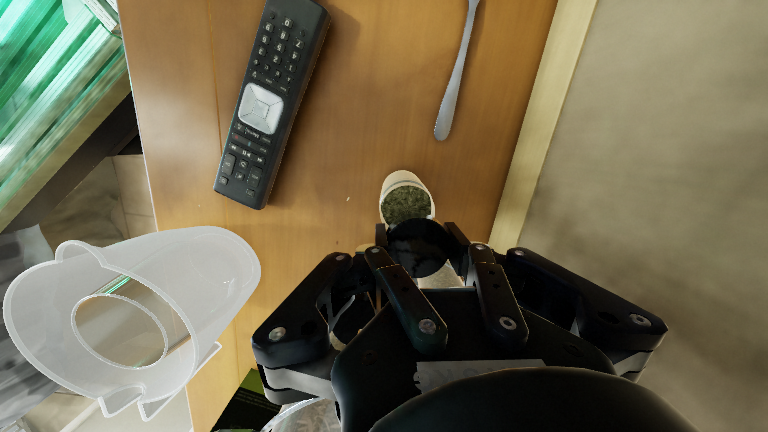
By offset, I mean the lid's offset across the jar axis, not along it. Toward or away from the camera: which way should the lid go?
Toward the camera
